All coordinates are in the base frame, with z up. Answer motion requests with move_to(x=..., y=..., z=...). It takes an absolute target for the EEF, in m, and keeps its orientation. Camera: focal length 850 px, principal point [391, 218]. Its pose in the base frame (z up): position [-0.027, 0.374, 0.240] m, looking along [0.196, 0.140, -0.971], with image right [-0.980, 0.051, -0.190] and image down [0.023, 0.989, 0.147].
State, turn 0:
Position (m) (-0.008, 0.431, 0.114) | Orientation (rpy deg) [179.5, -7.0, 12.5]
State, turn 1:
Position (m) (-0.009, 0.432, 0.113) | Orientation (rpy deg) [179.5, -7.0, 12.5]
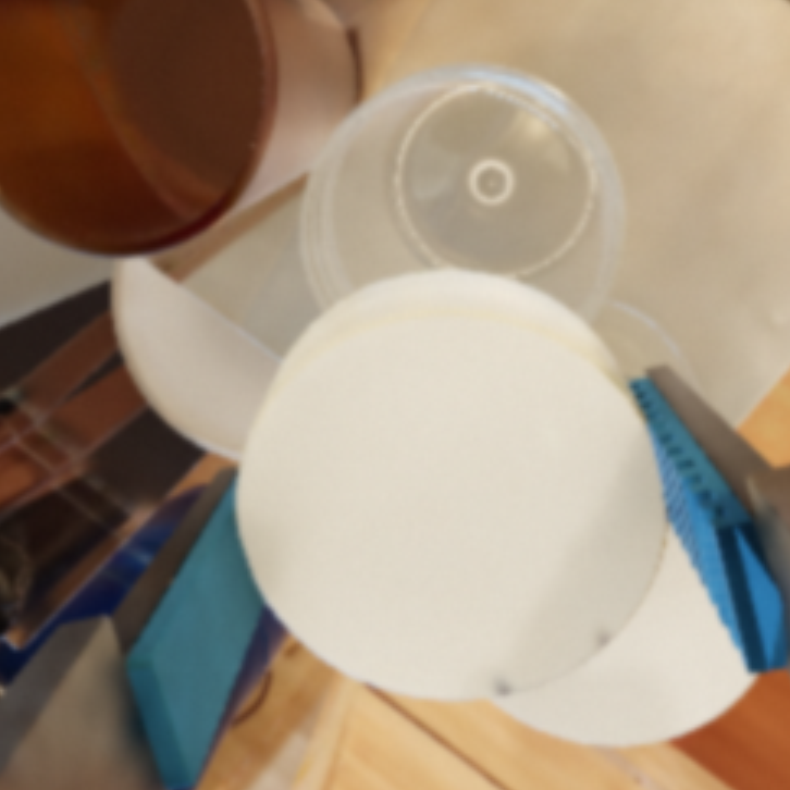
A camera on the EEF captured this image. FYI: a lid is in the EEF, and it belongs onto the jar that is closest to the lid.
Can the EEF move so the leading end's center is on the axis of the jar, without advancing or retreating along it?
move_to(x=-0.009, y=0.399, z=0.113)

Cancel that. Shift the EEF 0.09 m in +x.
move_to(x=0.081, y=0.432, z=0.113)
